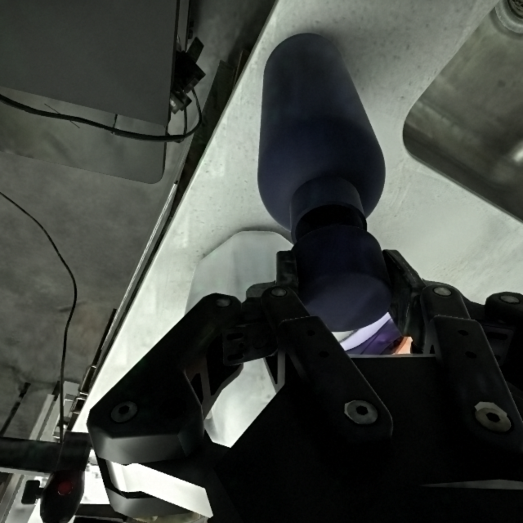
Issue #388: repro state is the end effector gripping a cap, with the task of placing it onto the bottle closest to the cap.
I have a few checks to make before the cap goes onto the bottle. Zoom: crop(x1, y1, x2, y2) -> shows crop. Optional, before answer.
crop(250, 160, 440, 350)
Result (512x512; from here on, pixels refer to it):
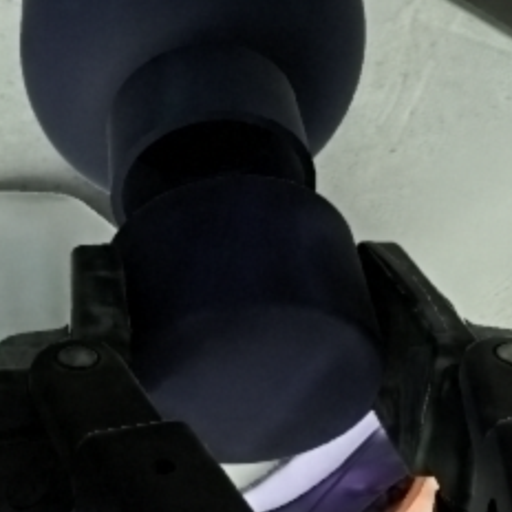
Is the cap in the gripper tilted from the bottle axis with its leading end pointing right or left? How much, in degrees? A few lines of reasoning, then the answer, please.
Leading end at (226, 264)
20 mm back along its center line: (241, 356)
If it were straight, that would be at (240, 351)
The difference has a component of 0.1 px left
At about 6.44 px/mm, that's 0.1 / 6.44 = 0.0 mm
Its tail end leans asin(0.0 / 20) = 0° that way
=> 0°
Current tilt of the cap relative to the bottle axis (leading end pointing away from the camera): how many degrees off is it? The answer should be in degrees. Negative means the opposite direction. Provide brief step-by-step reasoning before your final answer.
If it were straight, the cap would be seen about 44° from end-on
It's seen about 48° from end-on
Its tail end leans 48 - 44 = 4° away from the camera, so its leading end points toward the camera
=> -4
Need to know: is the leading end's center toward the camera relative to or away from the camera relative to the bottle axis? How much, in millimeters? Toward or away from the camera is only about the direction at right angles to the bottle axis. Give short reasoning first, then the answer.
Leading end at (226, 264), bottle at (212, 194)
Gap along the axis ≈ 14.2 mm
Pushed straight on, it lands at (217, 210)
Its miss has a component of 16.7 px away from the camera
Scale that way ≈ 4.19 px/mm
Offset = 16.7 / 4.19 = 4.0 mm
=> 4.0 mm away
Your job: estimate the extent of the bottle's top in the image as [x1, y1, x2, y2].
[111, 110, 315, 267]
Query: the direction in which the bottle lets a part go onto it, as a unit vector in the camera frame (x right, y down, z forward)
[0.02, -0.70, 0.72]
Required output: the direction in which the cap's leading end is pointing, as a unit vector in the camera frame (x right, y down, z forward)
[0.01, -0.74, 0.68]
